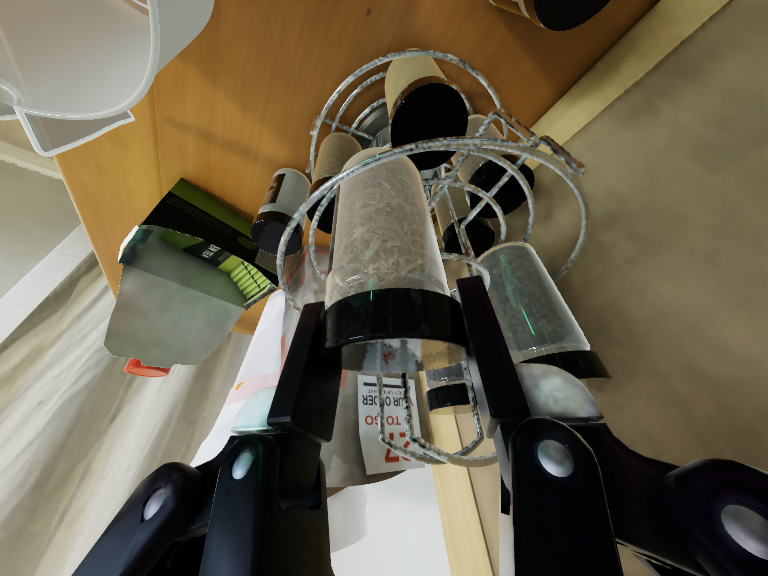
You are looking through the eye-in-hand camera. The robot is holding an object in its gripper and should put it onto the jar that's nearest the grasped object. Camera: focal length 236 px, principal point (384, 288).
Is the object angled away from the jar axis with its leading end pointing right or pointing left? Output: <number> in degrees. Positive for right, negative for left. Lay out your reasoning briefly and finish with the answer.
Leading end at (393, 320)
10 mm back along its center line: (395, 351)
If it were straight, that would be at (396, 350)
The difference has a component of 1.3 px left
At about 3.25 px/mm, that's 1.3 / 3.25 = 0.4 mm
Its back end leans asin(0.4 / 10) = 2° that way, so its leading end points right
Answer: +2
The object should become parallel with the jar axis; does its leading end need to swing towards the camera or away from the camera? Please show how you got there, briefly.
Leading end at (393, 320)
10 mm back along its center line: (395, 351)
If it were straight, that would be at (396, 350)
The difference has a component of 1.2 px away from the camera
At about 1.17 px/mm, that's 1.2 / 1.17 = 1.0 mm
Its back end leans asin(1.0 / 10) = 6° that way, so its leading end points towards the camera
Answer: away
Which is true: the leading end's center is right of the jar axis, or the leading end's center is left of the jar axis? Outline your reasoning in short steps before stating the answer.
Leading end at (393, 320), jar at (388, 311)
Gap along the axis ≈ 3.5 mm
Pushed straight on, it lands at (393, 311)
Its miss has a component of 4.9 px right
Scale that way ≈ 2.95 px/mm
Offset = 4.9 / 2.95 = 1.7 mm
Answer: right
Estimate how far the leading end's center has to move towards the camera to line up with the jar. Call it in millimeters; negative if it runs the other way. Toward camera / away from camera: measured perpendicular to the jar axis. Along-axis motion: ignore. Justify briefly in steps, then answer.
Leading end at (393, 320), jar at (388, 311)
Gap along the axis ≈ 3.5 mm
Pushed straight on, it lands at (393, 311)
Its miss has a component of 0.2 px away from the camera
Scale that way ≈ 1.46 px/mm
Offset = 0.2 / 1.46 = 0.1 mm
Answer: +0.1
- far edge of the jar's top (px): (390, 337)
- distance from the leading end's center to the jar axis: 1.7 mm
